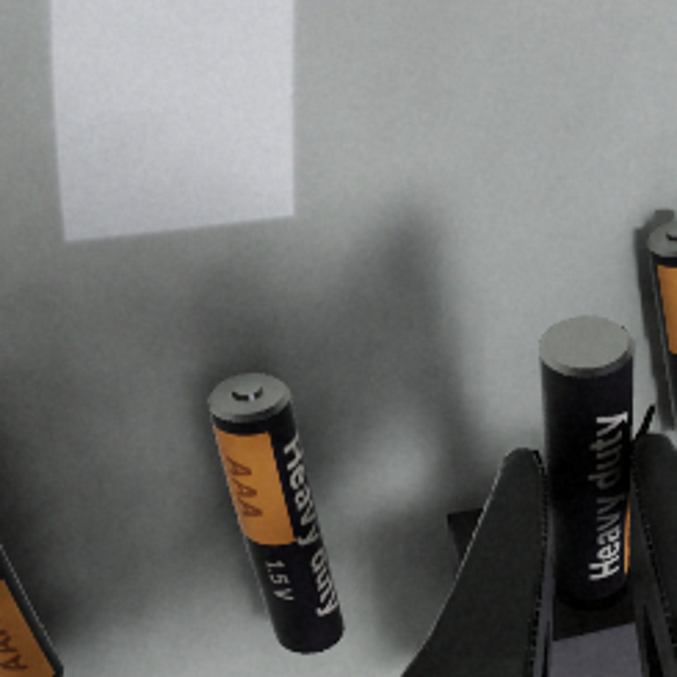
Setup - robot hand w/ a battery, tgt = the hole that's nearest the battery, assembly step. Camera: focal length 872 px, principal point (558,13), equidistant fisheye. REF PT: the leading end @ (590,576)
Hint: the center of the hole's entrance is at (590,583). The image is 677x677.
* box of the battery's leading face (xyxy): [554, 549, 626, 604]

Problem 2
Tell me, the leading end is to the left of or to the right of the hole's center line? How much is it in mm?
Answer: 0.0 mm

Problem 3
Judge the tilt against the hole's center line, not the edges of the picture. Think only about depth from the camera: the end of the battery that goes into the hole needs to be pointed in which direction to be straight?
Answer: Toward the camera

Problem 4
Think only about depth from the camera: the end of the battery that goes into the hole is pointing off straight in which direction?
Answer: Away from the camera
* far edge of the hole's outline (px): (590,557)
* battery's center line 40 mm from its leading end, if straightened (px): (590,336)
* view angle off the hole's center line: 43 degrees
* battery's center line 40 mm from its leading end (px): (587,370)
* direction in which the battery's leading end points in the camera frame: [0.03, 0.95, 0.32]
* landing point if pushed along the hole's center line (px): (590,582)
